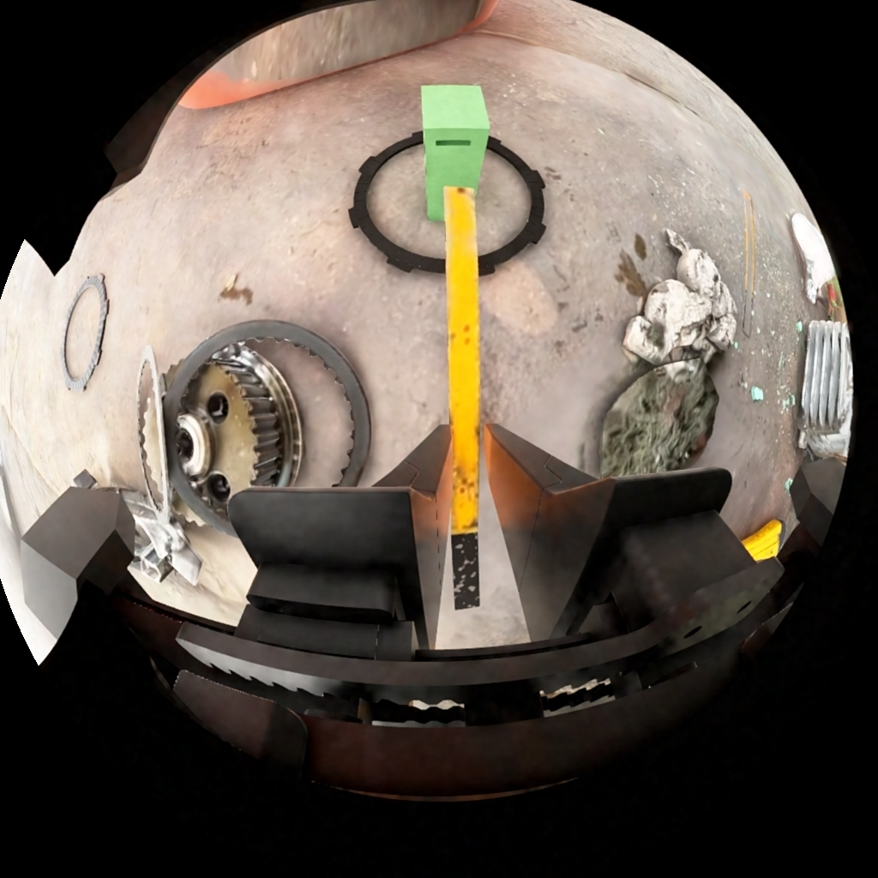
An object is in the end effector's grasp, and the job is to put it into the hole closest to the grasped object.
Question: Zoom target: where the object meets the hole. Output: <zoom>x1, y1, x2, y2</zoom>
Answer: <zoom>350, 130, 520, 300</zoom>
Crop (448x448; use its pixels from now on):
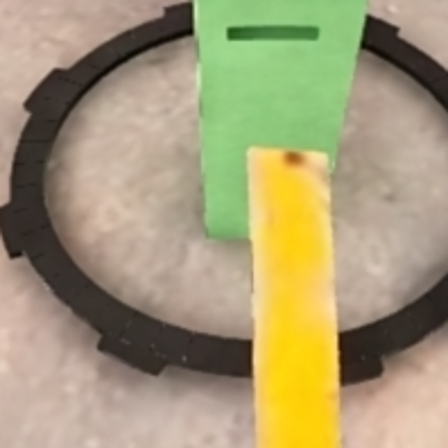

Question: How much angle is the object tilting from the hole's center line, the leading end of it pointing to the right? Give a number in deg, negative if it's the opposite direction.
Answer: 2

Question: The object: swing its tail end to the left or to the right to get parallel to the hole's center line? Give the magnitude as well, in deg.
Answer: 2 deg right

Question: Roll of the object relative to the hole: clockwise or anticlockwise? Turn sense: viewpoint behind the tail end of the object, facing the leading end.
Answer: Clockwise

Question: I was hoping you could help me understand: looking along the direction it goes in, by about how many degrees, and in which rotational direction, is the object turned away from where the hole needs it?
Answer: 8° clockwise

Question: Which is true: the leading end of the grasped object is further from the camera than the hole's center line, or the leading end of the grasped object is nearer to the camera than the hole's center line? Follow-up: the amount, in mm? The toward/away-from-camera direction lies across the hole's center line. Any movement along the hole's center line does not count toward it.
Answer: 2.4 mm further

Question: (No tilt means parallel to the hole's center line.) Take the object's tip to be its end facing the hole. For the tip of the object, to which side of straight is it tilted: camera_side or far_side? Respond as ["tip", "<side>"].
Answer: ["tip", "camera_side"]

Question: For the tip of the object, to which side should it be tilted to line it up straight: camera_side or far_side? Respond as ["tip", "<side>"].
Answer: ["tip", "far_side"]
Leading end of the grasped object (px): (287, 150)
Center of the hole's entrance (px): (273, 33)
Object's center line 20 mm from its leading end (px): (294, 266)
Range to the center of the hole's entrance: 14.7 cm
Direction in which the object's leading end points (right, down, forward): [-0.03, -0.97, -0.22]
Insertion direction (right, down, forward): [-0.06, -0.99, -0.13]

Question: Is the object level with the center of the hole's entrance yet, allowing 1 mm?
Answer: No
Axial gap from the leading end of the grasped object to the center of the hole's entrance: 24.2 mm
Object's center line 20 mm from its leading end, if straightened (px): (299, 260)
